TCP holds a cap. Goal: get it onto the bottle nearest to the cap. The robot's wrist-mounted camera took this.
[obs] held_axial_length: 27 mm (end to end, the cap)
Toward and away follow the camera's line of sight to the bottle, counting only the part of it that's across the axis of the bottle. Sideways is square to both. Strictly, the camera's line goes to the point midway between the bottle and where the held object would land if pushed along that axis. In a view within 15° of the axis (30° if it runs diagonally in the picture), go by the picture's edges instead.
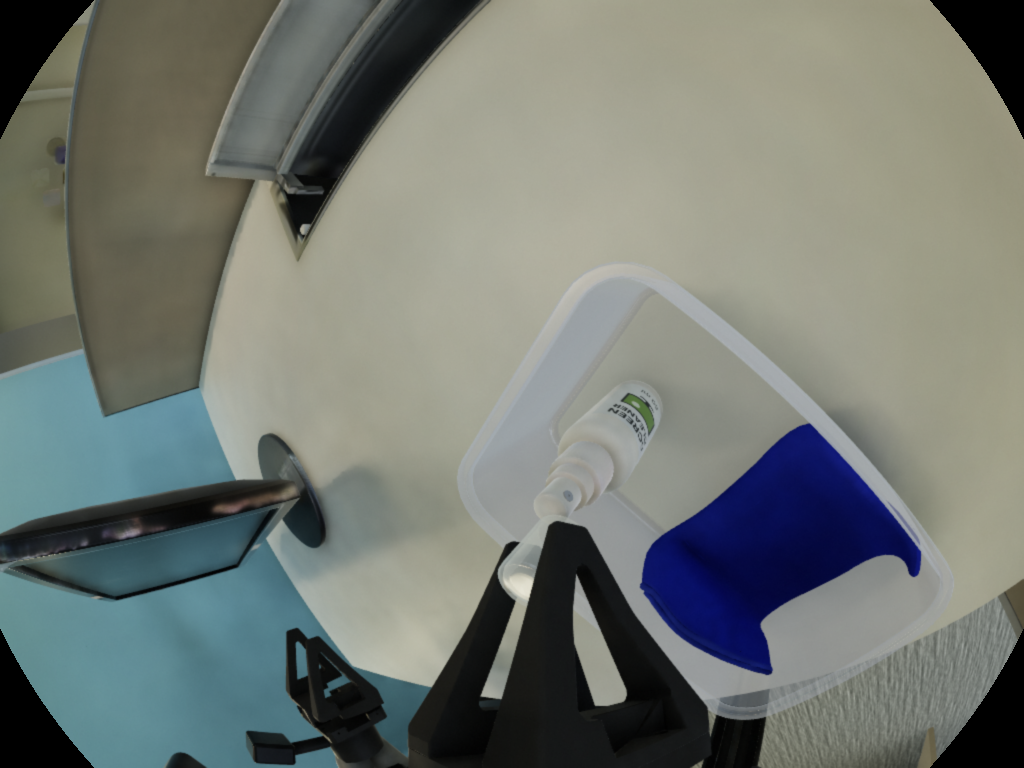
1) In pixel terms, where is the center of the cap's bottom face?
(563, 538)
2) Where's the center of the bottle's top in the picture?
(549, 510)
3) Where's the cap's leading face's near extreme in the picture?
(577, 522)
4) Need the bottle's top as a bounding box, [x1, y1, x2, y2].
[532, 494, 567, 526]
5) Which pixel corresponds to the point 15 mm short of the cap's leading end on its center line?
(543, 564)
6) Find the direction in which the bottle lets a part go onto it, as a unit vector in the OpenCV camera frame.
[0.51, -0.24, 0.82]
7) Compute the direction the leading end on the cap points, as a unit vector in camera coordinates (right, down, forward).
[0.53, -0.30, 0.79]
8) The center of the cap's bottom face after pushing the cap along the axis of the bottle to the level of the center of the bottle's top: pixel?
(566, 534)
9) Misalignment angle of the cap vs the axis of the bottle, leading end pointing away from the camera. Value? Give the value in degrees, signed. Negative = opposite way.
-4
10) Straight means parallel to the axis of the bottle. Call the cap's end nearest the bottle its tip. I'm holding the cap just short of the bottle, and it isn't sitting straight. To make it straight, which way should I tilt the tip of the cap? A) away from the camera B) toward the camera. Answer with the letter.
A
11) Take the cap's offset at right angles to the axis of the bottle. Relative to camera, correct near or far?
Near
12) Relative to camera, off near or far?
Far
